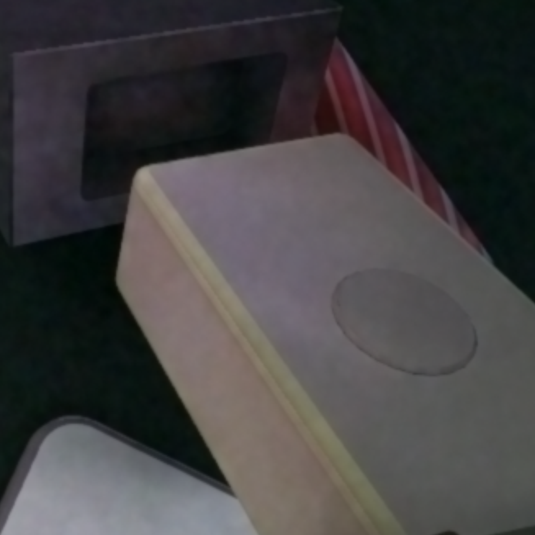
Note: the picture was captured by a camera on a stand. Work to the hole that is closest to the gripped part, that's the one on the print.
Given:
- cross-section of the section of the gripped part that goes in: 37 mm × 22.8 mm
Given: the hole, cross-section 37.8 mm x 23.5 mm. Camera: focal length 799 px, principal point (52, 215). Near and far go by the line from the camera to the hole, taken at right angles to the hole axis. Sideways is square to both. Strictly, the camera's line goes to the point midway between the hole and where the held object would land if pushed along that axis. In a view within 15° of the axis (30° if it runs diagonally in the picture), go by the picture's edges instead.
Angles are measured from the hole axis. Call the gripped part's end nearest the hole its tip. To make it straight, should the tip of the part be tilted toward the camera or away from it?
The tip should be tilted 2° away from the camera.

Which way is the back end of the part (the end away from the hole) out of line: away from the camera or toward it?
Away from the camera

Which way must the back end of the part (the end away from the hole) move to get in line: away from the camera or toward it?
Toward it

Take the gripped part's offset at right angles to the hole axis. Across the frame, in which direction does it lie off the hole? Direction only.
left

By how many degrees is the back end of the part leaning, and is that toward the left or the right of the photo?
4°, toward the left.

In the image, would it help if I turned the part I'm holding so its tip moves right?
No

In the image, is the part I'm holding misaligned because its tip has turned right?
Yes
